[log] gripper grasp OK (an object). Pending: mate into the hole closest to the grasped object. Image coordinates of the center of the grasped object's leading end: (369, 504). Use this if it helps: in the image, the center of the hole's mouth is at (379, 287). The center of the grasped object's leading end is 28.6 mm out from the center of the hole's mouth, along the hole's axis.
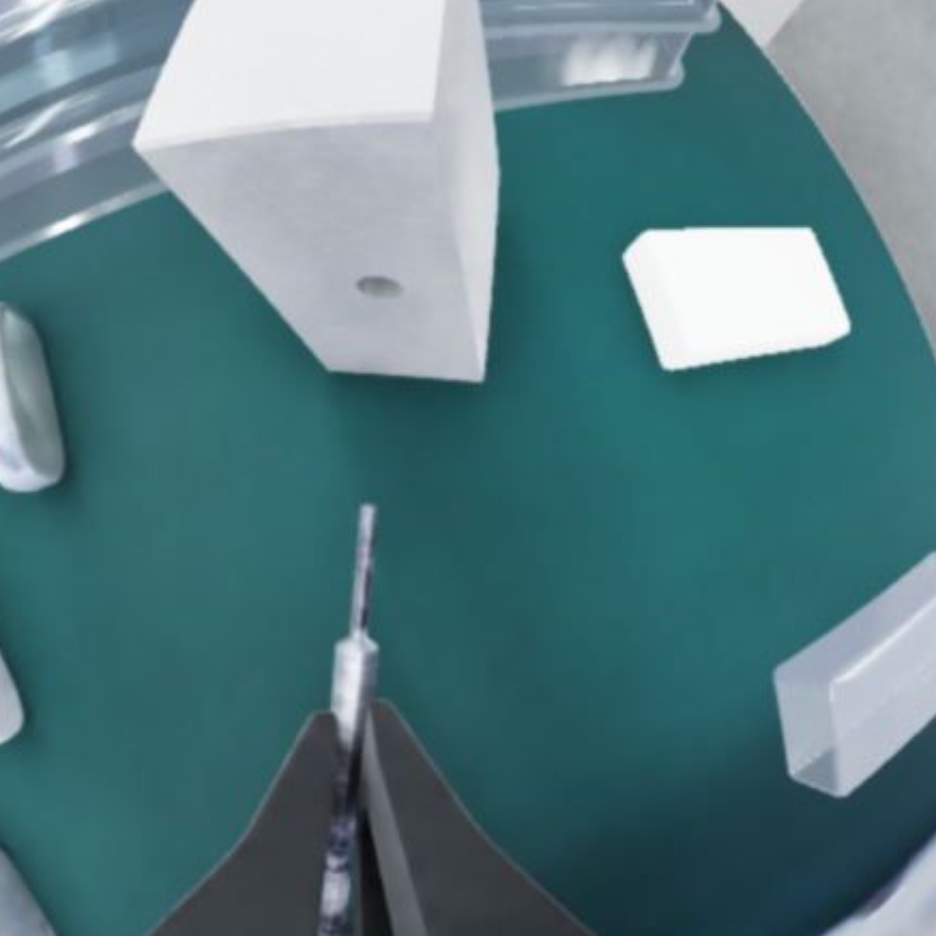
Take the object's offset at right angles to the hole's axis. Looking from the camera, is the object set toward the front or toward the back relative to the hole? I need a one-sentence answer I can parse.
It is set toward the back.
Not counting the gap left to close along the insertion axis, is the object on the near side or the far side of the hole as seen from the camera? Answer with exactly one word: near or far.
far
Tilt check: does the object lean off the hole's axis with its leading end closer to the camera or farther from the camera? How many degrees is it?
11° closer
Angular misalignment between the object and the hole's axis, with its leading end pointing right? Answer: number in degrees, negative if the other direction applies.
-4
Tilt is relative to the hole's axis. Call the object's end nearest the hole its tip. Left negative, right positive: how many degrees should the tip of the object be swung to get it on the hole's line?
4°
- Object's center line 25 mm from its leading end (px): (353, 686)
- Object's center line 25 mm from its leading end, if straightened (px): (339, 694)
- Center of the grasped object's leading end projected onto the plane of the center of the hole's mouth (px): (399, 302)
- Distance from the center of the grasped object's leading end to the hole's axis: 5 mm
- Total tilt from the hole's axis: 11°
